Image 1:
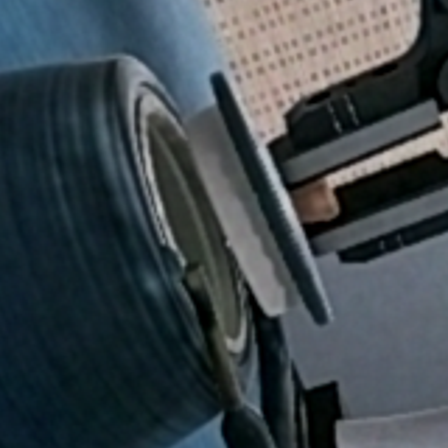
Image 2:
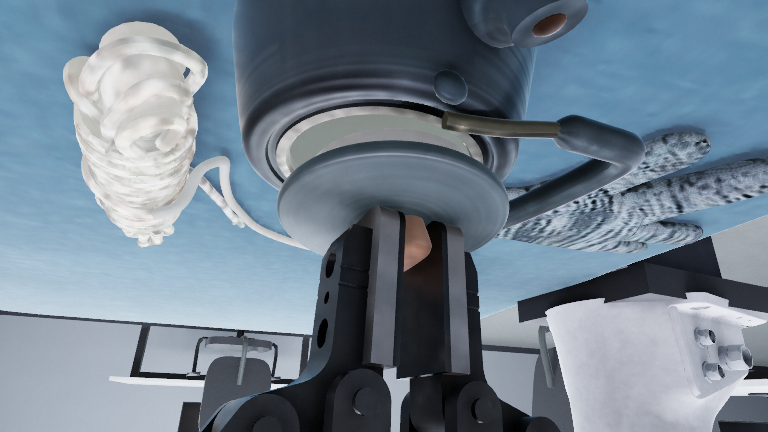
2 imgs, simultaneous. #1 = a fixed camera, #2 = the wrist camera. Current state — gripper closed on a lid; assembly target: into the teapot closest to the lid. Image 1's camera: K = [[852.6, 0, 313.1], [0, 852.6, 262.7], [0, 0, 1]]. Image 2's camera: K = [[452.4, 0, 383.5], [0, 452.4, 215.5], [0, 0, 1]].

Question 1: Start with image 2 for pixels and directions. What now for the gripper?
Swing the lid's tail end 7° away from the camera, pivoting on its leading end. Move the lid 4 mm left and 2 mm away from the camera. Then push it straight in.
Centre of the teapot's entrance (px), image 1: (198, 223)
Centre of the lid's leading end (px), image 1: (227, 218)
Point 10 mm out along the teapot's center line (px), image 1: (240, 209)
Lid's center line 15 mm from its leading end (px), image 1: (288, 192)
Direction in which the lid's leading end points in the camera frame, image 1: [-0.92, 0.40, 0.00]
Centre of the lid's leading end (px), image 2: (392, 184)
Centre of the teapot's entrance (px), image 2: (379, 169)
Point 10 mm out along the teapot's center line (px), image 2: (378, 200)
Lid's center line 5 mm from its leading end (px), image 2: (392, 198)
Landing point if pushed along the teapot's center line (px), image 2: (392, 166)
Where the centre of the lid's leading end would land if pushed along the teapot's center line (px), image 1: (203, 227)
